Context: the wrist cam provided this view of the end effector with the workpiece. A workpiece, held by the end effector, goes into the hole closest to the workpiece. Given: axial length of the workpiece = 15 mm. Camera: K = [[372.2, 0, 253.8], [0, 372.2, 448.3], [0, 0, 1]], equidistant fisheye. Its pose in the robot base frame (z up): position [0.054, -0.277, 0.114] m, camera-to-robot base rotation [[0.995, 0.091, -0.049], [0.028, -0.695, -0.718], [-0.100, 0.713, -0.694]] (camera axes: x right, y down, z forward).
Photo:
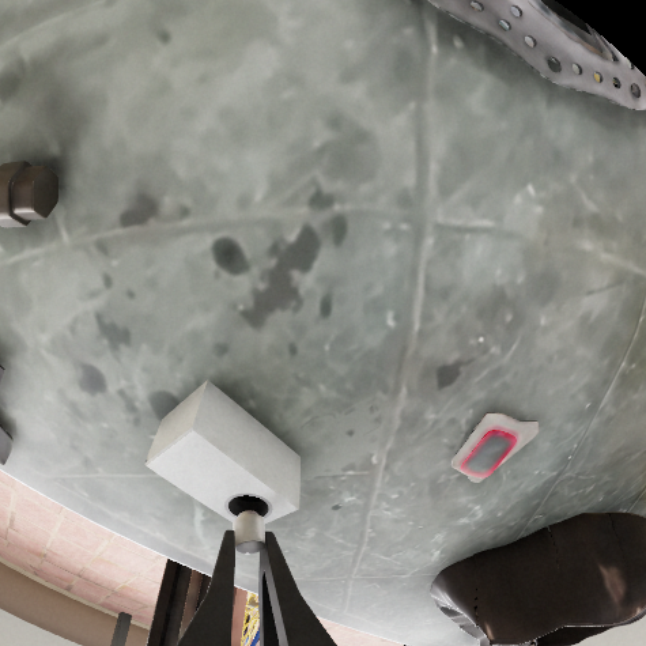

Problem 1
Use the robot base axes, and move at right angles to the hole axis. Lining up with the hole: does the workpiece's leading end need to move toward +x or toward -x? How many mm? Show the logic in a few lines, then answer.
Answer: Move to the right ≈ -0.2 mm, along [1.00, -0.06, 0.00]
Move away from the viewer ≈ 0.4 mm, along [-0.06, -1.00, 0.00]
x: -0.2 × 1.0 + 0.4 × -0.06 = -0.2 mm
Final answer: -x, 0.2 mm
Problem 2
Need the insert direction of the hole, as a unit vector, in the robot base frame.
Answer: [0.00, 0.00, -1.00]
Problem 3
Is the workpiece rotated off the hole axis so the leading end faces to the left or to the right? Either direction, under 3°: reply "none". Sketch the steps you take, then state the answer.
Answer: Leading end at (247, 515)
10 mm back along its center line: (250, 537)
If it were straight, that would be at (245, 537)
The difference has a component of 5.2 px to the right
At about 2.65 px/mm, that's 5.2 / 2.65 = 2.0 mm
Its tail end leans asin(2.0 / 10) = 12° that way, so its leading end points to the left
Final answer: Left
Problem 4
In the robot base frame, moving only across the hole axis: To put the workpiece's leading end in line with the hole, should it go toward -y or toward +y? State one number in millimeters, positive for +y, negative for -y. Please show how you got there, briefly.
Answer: Move to the right ≈ -0.2 mm, along [1.00, -0.06, 0.00]
Move away from the viewer ≈ 0.4 mm, along [-0.06, -1.00, 0.00]
y: -0.2 × -0.06 + 0.4 × -1.0 = -0.4 mm
Final answer: -0.4
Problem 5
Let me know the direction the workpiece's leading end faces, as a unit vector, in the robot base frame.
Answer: [-0.20, 0.03, -0.98]
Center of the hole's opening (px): (248, 507)
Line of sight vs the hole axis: 55°
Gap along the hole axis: 3.9 mm
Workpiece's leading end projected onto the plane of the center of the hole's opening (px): (248, 507)
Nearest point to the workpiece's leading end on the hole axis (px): (247, 515)
